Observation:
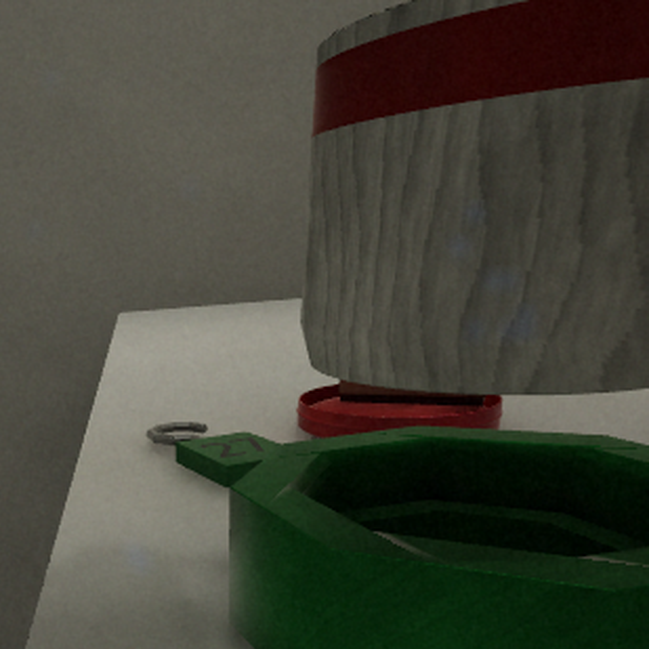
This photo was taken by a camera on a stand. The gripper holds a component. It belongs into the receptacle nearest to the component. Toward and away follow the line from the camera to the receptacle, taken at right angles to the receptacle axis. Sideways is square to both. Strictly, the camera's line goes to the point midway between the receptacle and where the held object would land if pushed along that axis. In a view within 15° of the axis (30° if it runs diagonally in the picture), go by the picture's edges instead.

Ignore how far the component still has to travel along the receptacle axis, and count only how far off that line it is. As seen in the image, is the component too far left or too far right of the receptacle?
Too far left
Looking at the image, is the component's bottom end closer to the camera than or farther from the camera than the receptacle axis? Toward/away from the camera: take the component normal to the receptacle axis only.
Closer
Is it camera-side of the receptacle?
Yes.
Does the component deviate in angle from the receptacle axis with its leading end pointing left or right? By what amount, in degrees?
Left, 1°
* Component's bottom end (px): (484, 363)
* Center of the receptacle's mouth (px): (489, 483)
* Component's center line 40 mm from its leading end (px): (527, 65)
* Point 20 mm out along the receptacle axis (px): (504, 363)
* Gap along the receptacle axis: 21.5 mm
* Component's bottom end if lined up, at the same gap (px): (505, 354)
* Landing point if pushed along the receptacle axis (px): (468, 497)
